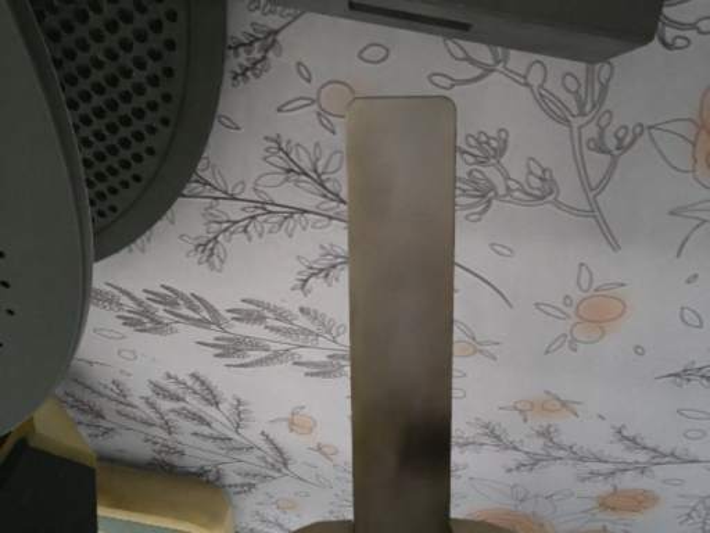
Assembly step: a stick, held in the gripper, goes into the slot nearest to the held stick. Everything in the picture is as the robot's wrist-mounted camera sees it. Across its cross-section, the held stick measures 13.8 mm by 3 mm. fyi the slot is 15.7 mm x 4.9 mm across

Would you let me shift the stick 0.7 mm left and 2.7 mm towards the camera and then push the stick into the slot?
No. That move goes the wrong way. Tilt the stick's rear end 11 deg left, pivoting on its leading end. Twist it 2 deg counterclockwise, as seen from its rear end. Move the stick 0.7 mm left and 2.7 mm away from the camera. Then push it straight in.
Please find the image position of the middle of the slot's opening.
(409, 16)
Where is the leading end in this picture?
(400, 96)
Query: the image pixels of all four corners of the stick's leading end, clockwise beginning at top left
(345, 96), (457, 94), (453, 96), (345, 98)
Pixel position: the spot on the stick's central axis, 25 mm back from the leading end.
(400, 291)
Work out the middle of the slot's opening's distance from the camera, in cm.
8.0 cm
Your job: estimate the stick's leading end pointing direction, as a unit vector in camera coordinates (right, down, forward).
[-0.02, -0.98, -0.20]
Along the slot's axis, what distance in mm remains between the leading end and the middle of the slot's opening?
9.9 mm
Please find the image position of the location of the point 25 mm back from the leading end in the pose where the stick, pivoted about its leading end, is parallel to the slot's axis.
(363, 288)
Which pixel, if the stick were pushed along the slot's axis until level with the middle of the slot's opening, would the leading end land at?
(416, 13)
